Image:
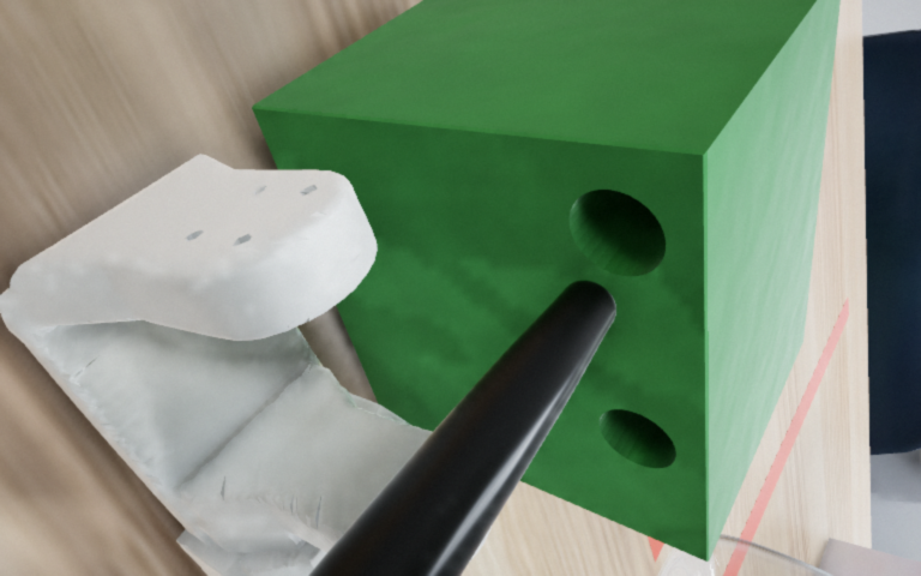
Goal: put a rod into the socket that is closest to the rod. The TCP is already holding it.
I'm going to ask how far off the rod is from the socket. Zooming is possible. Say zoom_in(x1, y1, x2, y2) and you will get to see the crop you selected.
zoom_in(350, 120, 700, 470)
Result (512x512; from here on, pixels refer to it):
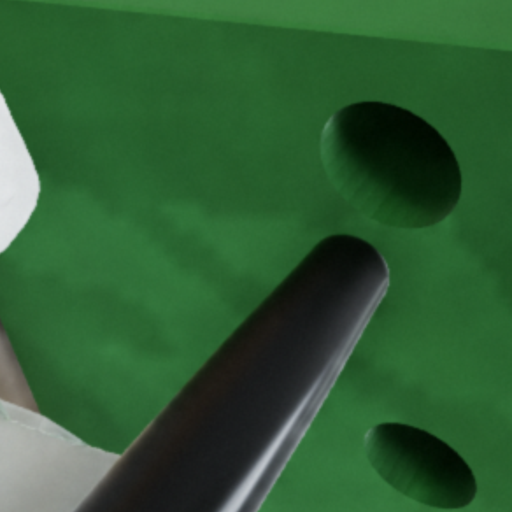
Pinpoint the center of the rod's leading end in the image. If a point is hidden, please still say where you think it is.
(360, 255)
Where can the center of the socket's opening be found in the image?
(388, 167)
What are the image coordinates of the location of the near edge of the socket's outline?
(423, 119)
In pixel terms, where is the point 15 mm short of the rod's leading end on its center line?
(273, 371)
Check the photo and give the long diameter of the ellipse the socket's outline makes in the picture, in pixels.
153
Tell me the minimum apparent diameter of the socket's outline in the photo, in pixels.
112
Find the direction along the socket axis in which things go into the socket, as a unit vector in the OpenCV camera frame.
[0.56, -0.60, 0.57]
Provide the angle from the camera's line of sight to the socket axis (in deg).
44
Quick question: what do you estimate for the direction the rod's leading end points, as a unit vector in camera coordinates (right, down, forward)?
[0.56, -0.60, 0.56]
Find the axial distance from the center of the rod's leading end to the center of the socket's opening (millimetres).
6.8
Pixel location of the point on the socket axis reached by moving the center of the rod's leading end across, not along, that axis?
(353, 212)
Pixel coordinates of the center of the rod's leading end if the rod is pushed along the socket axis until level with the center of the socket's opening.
(393, 210)
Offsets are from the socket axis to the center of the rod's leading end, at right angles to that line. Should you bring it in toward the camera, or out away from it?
In toward the camera
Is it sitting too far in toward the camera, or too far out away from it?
Too far out away from it
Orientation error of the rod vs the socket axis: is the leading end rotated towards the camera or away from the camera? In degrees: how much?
1 deg towards
